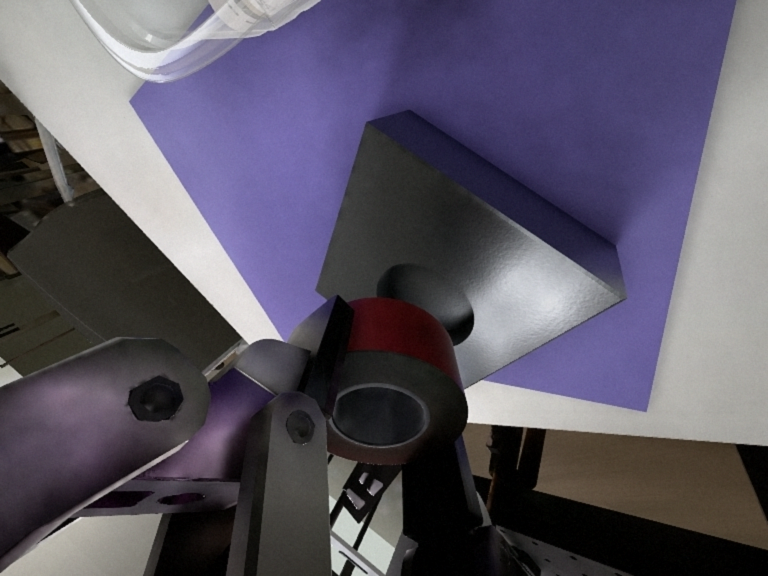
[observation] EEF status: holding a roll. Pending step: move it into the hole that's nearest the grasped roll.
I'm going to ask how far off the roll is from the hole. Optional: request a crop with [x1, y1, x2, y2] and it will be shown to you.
[260, 140, 600, 480]
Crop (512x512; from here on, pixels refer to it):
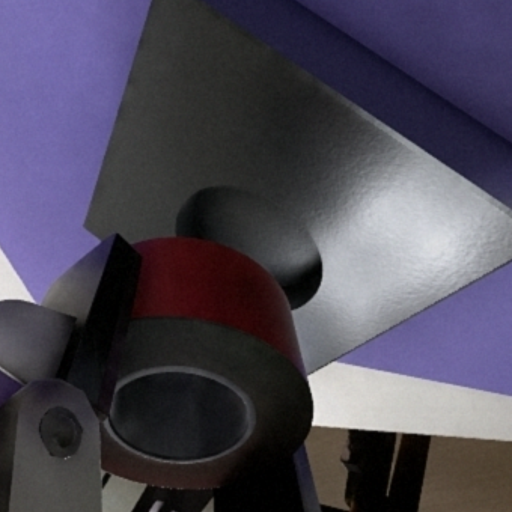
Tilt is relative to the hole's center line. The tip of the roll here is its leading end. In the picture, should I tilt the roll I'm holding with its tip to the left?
No
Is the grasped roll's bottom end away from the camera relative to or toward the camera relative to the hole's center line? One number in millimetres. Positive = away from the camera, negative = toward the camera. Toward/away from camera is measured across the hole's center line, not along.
-12
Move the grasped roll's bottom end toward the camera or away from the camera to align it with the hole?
away
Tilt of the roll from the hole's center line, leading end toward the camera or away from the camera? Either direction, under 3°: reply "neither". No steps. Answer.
away
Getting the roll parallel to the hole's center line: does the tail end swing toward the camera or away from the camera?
away
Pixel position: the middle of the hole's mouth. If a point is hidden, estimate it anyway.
[242, 254]
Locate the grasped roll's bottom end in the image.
[182, 326]
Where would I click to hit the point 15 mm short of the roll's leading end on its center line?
[178, 377]
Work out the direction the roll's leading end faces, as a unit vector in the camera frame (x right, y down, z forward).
[0.05, -0.51, 0.86]
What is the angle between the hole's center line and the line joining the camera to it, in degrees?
46.0
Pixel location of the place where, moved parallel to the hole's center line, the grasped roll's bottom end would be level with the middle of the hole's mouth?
[248, 226]
